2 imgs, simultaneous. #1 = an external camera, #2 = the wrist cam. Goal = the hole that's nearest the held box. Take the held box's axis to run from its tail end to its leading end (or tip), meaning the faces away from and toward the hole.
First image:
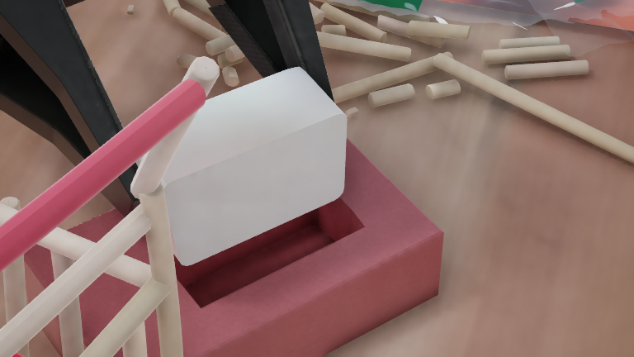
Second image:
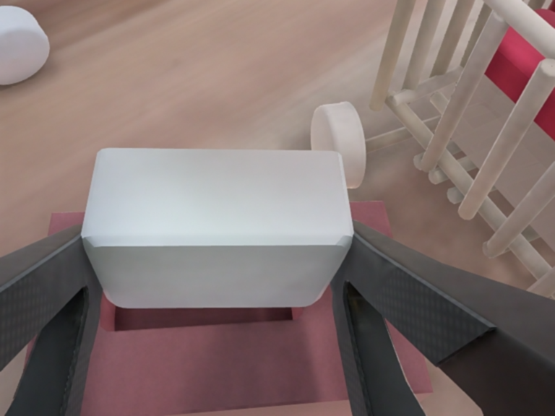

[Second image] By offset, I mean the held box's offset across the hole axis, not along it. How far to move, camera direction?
2.4 mm away from the camera.

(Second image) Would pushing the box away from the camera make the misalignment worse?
No

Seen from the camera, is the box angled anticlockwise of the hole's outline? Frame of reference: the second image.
No

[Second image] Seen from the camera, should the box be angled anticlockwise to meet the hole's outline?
Yes

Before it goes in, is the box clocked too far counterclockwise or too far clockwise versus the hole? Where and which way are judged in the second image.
clockwise

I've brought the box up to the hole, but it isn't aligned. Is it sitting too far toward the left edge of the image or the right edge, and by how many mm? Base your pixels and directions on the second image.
The right edge, 4.7 mm
